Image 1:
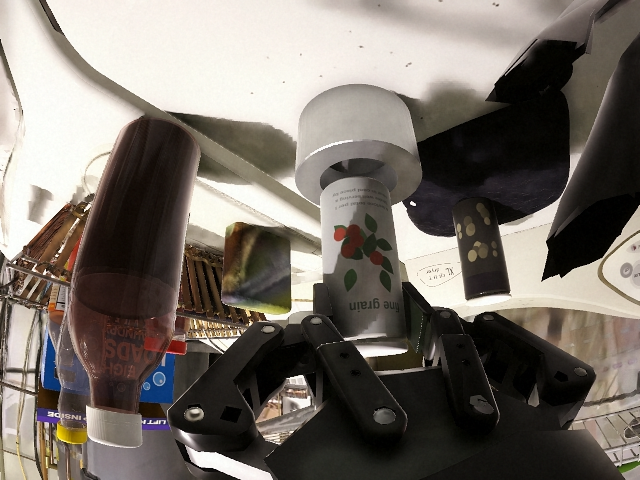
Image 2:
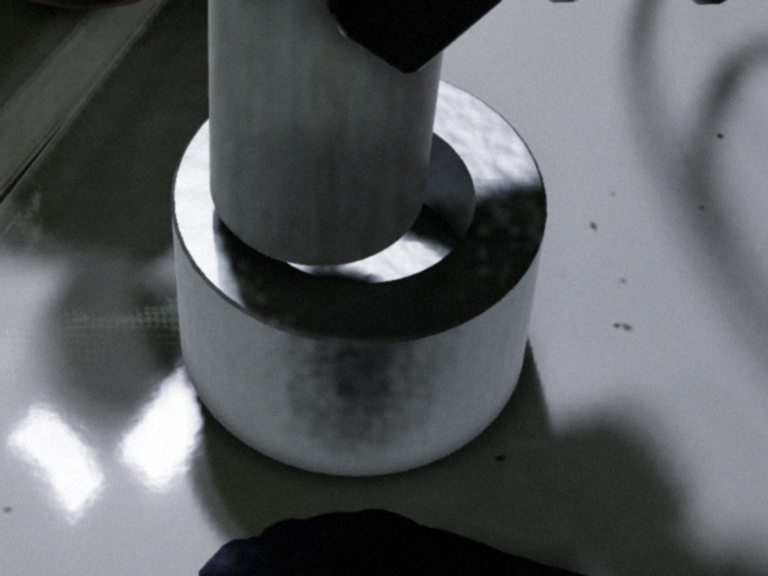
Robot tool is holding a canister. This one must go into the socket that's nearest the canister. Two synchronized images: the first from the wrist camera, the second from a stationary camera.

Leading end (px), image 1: (354, 194)
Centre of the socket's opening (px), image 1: (358, 182)
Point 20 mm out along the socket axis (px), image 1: (360, 212)
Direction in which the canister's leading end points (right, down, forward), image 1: [-0.01, -0.91, 0.41]
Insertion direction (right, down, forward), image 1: [0.01, -0.92, 0.40]
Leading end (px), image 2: (317, 190)
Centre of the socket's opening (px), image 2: (359, 193)
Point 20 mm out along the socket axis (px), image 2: (363, 122)
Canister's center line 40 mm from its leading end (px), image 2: (325, 42)
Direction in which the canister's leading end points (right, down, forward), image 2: [-0.06, 0.62, 0.78]
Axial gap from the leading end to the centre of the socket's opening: 3 mm
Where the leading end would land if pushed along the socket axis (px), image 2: (317, 201)
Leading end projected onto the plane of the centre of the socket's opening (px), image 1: (354, 190)

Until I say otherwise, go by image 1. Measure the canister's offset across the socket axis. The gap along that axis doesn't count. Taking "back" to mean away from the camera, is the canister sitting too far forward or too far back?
too far back

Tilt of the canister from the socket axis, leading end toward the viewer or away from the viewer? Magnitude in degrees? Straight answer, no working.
0 degrees

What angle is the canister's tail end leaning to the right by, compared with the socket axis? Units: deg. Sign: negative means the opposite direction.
1

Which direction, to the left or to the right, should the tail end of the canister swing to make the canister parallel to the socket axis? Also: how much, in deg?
Left, 1 degree
